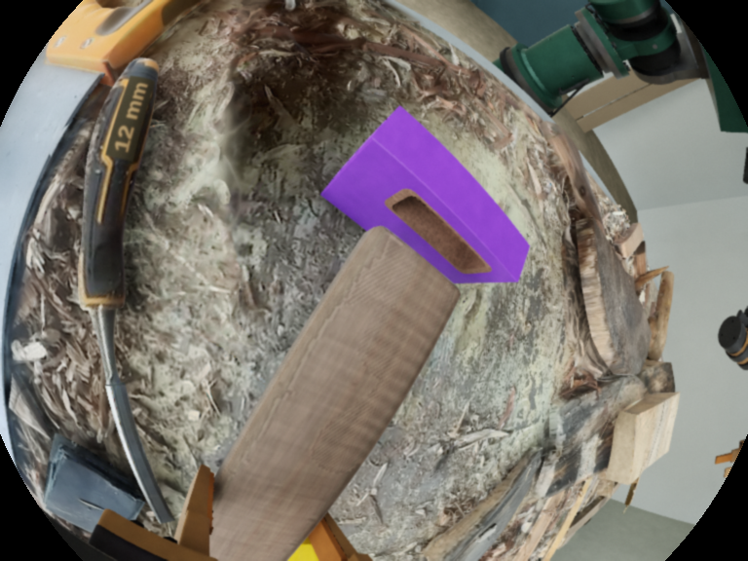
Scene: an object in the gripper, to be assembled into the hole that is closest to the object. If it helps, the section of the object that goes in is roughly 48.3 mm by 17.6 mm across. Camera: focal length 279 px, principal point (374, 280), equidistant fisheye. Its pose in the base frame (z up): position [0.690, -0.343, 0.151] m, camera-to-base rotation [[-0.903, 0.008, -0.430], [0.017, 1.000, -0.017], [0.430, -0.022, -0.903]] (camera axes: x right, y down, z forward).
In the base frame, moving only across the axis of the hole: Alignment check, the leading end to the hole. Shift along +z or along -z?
-z
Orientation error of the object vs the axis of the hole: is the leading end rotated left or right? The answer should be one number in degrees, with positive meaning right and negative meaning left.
1
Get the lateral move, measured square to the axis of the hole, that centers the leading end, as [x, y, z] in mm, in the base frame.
[-5.7, 3.9, -4.0]
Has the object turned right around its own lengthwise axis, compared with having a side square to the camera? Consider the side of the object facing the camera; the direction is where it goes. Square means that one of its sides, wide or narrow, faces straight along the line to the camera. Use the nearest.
Yes
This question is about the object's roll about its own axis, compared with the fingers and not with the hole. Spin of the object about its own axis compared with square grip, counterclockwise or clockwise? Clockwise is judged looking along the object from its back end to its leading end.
Counterclockwise
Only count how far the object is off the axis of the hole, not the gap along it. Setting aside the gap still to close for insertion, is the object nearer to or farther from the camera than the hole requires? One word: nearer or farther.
nearer
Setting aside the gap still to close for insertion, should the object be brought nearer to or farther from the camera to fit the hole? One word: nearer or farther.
farther
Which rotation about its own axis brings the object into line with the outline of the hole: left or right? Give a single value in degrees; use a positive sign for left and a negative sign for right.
-2
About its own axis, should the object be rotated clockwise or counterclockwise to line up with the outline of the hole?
Clockwise
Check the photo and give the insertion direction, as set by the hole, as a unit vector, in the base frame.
[-0.56, -0.83, 0.00]
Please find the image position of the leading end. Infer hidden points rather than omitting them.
(416, 260)
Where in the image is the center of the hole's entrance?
(440, 236)
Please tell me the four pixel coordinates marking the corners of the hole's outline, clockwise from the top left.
(388, 206), (413, 193), (488, 267), (459, 269)
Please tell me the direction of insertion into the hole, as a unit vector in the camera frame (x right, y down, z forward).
[0.50, -0.83, 0.26]
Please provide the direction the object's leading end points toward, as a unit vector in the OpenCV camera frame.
[0.51, -0.82, 0.25]
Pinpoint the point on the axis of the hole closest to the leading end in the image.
(422, 270)
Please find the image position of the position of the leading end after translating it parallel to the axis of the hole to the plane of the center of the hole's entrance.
(435, 225)
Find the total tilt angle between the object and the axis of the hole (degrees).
1 deg
